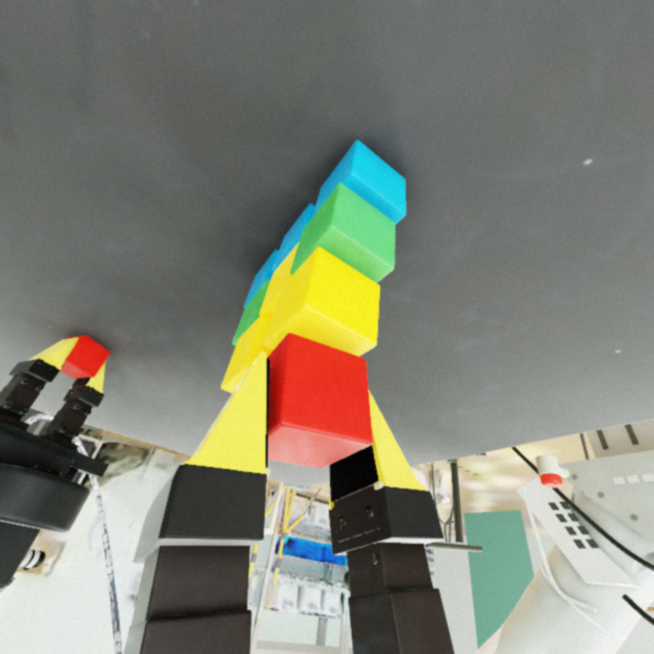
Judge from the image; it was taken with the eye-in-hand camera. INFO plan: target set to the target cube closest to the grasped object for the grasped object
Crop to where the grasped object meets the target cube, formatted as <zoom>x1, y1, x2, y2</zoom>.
<zoom>180, 280, 390, 490</zoom>
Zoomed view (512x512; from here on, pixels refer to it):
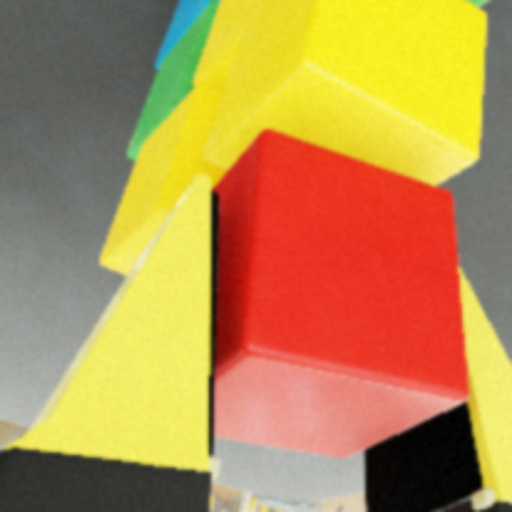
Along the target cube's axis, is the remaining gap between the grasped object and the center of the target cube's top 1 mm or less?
no
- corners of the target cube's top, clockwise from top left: [198, 159], [301, 61], [483, 161], [361, 235]
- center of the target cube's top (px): [335, 160]
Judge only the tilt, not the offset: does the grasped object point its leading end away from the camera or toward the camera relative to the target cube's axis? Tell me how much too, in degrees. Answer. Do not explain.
away, 1°
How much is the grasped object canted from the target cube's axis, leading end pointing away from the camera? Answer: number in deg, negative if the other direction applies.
+1
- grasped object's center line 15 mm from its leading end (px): [307, 303]
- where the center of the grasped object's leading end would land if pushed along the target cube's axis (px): [318, 177]
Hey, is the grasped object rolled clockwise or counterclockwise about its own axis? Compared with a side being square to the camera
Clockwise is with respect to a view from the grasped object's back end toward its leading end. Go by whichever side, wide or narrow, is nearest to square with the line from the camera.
clockwise
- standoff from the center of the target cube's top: 0.0055 m
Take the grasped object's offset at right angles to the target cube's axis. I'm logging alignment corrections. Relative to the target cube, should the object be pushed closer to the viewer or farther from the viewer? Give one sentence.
It should be pushed closer to the viewer.
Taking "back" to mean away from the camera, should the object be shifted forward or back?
forward
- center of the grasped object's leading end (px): [312, 208]
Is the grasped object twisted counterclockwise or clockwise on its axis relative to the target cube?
counterclockwise
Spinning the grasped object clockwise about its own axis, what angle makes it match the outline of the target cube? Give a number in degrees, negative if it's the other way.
+4
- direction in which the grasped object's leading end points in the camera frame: [0.00, -0.79, 0.62]
